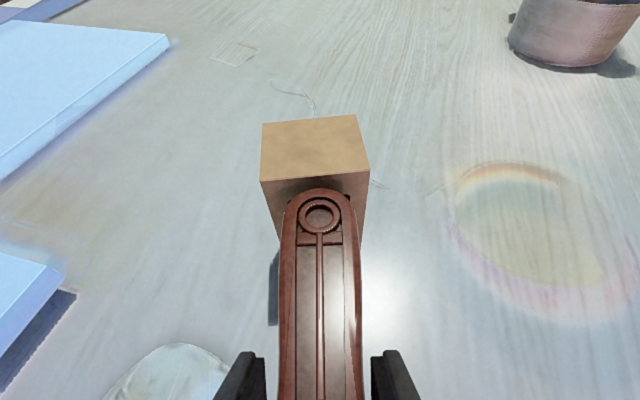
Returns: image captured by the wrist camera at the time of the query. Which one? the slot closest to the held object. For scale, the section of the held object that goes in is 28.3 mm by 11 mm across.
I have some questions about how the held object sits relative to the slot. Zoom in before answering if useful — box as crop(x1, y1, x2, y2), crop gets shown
crop(120, 30, 490, 400)
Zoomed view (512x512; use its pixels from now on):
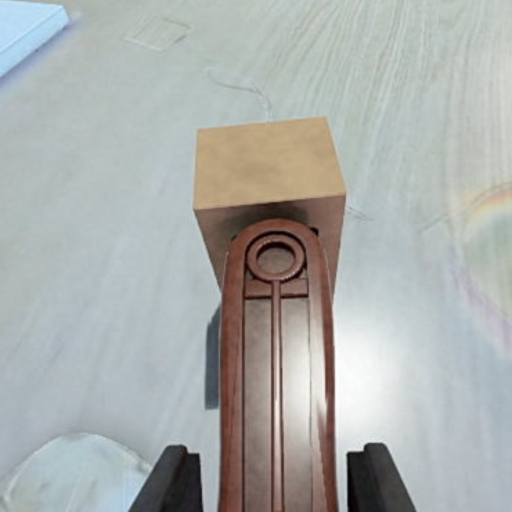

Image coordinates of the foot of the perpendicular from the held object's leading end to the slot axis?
x=276, y=252

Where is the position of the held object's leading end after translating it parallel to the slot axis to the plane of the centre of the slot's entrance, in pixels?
x=274, y=215

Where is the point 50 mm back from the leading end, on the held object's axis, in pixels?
x=277, y=397

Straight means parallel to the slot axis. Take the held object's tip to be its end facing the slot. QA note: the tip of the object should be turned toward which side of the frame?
Left

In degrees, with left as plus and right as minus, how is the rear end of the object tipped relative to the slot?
+4.7°

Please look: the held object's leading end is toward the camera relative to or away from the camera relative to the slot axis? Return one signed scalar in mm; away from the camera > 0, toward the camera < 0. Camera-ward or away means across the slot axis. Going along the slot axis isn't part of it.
-13.5

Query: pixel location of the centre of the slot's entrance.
x=275, y=241

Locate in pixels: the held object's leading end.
x=276, y=227
